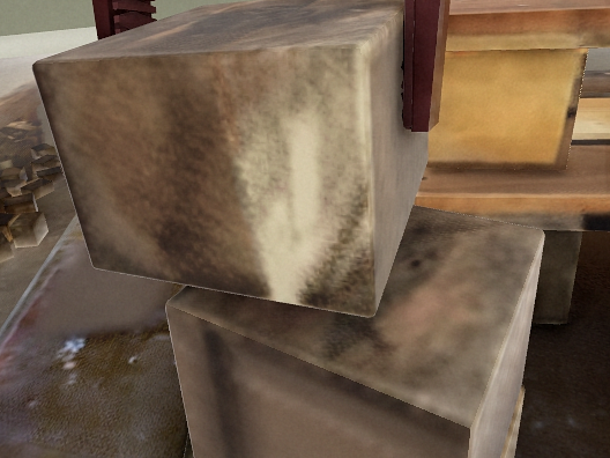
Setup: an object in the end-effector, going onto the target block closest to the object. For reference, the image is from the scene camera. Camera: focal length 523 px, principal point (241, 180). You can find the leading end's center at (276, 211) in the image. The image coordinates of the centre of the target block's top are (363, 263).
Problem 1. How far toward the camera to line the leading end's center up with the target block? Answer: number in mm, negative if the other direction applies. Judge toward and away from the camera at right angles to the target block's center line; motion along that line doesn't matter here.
21.2
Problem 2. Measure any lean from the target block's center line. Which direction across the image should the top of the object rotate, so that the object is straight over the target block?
Right
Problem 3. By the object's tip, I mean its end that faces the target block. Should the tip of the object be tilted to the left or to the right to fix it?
The tip should be tilted to the left.
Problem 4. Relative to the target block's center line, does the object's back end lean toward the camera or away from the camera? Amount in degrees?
1° toward
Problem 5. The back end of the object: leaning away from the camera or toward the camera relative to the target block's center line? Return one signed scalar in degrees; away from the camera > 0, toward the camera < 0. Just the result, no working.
-1
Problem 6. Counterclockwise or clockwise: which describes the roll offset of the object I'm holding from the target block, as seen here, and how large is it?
Counterclockwise, 11°.
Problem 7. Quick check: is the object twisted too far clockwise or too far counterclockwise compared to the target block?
counterclockwise
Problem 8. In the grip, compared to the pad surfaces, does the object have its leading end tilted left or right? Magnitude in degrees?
0°
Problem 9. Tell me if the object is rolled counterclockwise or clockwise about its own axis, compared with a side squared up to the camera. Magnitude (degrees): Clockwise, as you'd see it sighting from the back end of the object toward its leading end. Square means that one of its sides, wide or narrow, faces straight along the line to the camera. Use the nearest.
25° clockwise
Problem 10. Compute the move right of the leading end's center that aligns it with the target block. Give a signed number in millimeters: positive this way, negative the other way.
26.1
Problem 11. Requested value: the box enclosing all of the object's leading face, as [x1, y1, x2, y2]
[90, 154, 428, 321]
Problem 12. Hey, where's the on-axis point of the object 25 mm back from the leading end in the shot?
(267, 141)
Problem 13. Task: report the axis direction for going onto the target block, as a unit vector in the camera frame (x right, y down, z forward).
[0.10, 0.91, 0.40]
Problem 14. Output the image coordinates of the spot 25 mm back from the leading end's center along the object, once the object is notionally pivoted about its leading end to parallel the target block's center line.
(270, 140)
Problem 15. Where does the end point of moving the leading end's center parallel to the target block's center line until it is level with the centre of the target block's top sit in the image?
(277, 230)
